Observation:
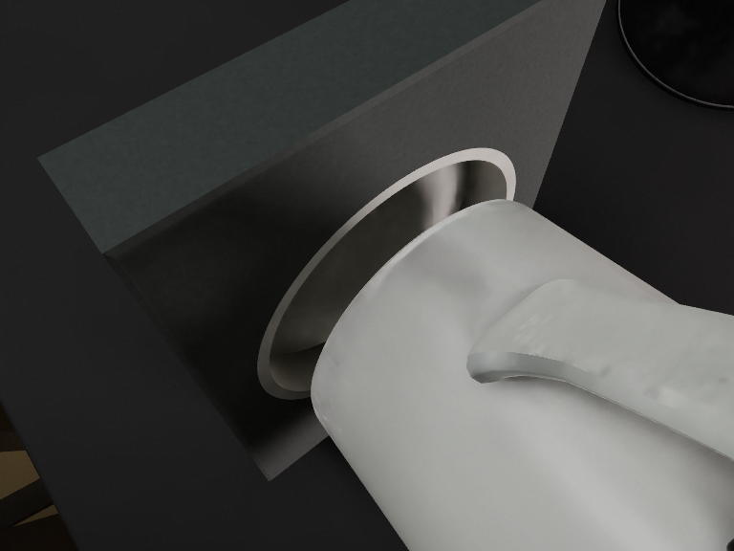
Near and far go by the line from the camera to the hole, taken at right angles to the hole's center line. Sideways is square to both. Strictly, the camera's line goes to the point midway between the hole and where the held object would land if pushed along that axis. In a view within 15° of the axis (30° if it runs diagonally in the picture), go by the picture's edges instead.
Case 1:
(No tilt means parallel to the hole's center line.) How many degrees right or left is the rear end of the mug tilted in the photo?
2° right.

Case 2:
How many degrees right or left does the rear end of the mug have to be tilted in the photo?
2° left.

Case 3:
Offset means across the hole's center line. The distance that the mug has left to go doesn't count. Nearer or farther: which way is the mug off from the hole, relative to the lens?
Farther

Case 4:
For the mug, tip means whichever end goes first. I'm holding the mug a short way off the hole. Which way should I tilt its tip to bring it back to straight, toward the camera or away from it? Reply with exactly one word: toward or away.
toward

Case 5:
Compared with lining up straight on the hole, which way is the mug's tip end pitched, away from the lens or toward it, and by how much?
Away from the lens, 4°

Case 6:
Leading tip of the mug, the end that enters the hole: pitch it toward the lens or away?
Toward the lens
